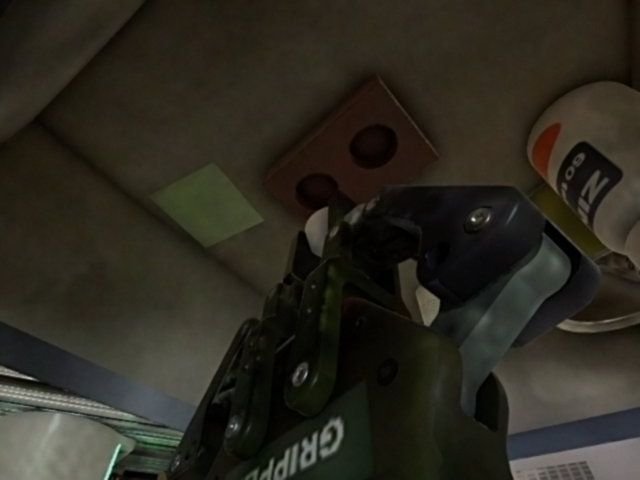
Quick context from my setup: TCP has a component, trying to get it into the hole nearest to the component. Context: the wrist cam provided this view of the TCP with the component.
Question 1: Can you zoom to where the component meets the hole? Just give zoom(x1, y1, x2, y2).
zoom(260, 120, 410, 270)
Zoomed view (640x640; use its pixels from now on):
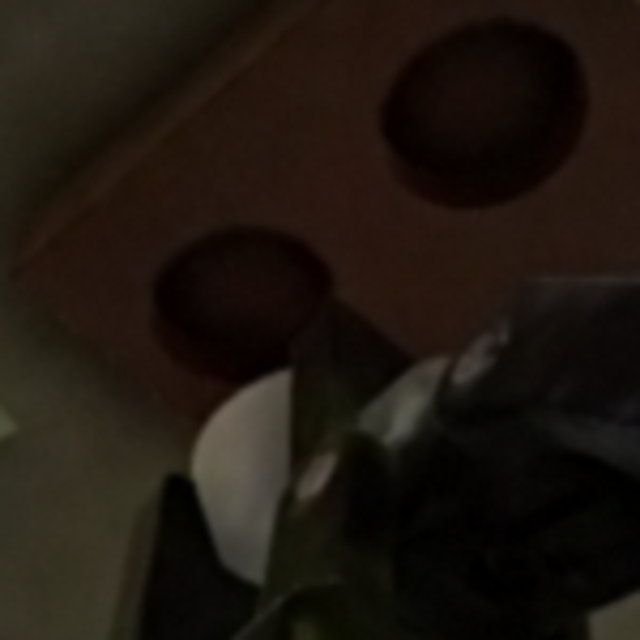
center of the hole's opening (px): (241, 308)
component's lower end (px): (293, 442)
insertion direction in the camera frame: [-0.02, -0.68, 0.73]
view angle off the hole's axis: 35 degrees
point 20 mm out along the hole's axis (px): (243, 399)
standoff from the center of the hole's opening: 35.5 mm
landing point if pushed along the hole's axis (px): (283, 271)
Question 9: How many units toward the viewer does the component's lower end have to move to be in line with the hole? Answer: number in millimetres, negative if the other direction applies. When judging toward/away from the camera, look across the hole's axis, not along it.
-5.6
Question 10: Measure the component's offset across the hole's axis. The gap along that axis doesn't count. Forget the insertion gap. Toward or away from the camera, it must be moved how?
Away from the camera
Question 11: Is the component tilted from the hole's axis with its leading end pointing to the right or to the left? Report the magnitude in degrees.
14 degrees left
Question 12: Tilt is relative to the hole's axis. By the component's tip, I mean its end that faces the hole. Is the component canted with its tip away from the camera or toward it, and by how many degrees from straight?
Tip toward the camera, 6°
